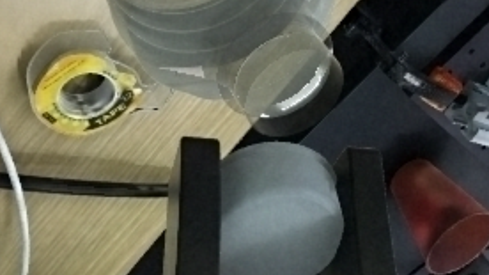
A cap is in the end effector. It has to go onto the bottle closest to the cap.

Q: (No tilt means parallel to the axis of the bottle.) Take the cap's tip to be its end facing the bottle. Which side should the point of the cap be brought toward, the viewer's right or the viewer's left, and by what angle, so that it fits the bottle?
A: The viewer's left, 11.4°

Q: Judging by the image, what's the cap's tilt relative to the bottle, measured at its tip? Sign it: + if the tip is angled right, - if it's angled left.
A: 11.4°

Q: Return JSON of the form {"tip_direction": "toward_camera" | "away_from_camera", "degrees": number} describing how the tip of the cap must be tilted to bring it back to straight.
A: {"tip_direction": "toward_camera", "degrees": 11.0}

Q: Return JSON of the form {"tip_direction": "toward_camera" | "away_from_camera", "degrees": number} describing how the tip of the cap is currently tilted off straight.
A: {"tip_direction": "away_from_camera", "degrees": 11.0}

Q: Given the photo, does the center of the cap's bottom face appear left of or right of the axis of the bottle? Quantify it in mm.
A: left, 17 mm
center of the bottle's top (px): (283, 76)
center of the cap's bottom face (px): (268, 198)
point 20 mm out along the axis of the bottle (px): (319, 129)
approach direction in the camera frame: [-0.44, -0.53, 0.73]
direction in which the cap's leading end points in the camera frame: [-0.20, -0.48, 0.85]
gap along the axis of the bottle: 29 mm
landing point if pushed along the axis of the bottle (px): (221, 109)
